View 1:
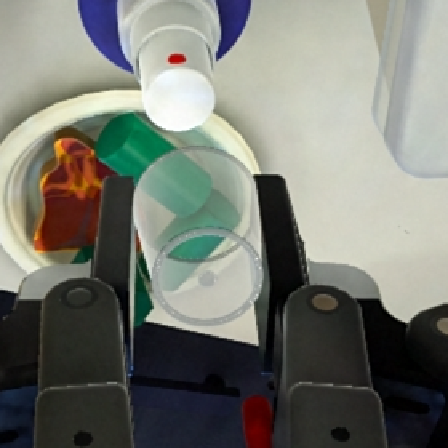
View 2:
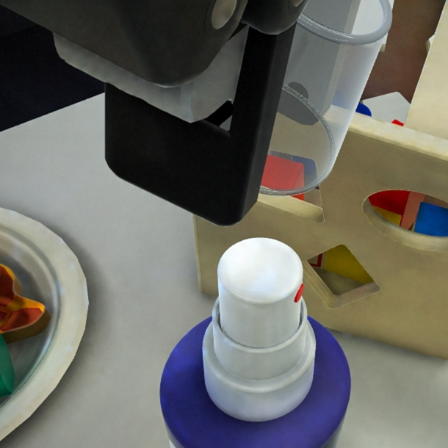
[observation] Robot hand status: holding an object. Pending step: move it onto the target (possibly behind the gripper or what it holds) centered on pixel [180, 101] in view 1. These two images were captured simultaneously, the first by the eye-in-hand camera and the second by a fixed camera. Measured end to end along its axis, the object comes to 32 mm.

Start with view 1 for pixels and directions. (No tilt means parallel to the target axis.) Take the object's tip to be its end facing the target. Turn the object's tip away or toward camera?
toward

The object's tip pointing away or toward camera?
away

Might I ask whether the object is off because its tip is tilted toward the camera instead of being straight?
No
